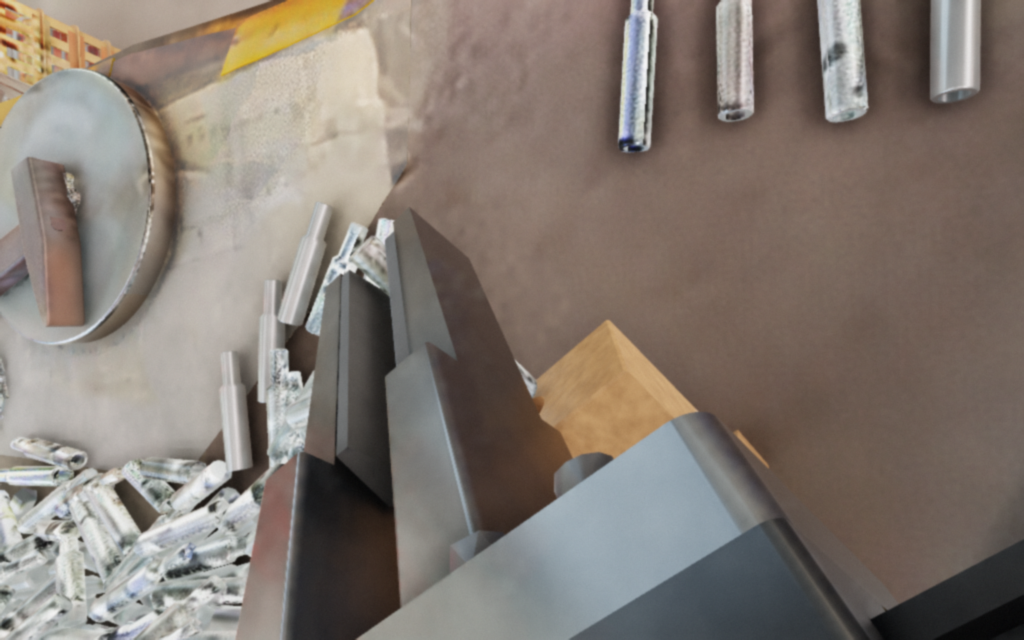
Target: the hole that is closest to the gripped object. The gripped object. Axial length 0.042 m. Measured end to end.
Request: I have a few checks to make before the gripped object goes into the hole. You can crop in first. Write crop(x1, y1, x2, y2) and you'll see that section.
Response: crop(470, 350, 590, 470)
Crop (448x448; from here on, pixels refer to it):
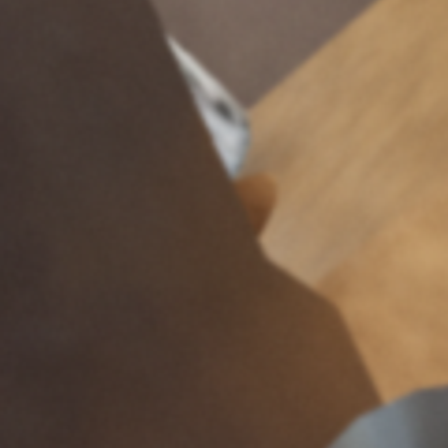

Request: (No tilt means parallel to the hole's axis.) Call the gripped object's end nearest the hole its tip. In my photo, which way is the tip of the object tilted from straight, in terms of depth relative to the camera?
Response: Away from the camera

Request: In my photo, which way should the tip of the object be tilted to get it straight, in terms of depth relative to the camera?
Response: Toward the camera

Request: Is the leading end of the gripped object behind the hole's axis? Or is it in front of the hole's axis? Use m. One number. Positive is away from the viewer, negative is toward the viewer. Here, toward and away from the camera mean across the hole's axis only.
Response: 0.006

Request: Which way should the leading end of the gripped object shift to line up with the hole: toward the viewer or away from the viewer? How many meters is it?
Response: 0.006 m toward

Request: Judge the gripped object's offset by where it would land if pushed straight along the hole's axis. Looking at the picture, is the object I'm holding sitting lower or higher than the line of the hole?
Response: higher

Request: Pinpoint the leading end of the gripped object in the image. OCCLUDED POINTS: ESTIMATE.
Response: (193, 178)

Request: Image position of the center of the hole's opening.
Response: (207, 247)

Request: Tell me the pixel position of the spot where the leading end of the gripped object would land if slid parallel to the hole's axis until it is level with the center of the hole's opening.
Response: (208, 192)

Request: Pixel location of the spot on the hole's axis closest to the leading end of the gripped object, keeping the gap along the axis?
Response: (191, 232)
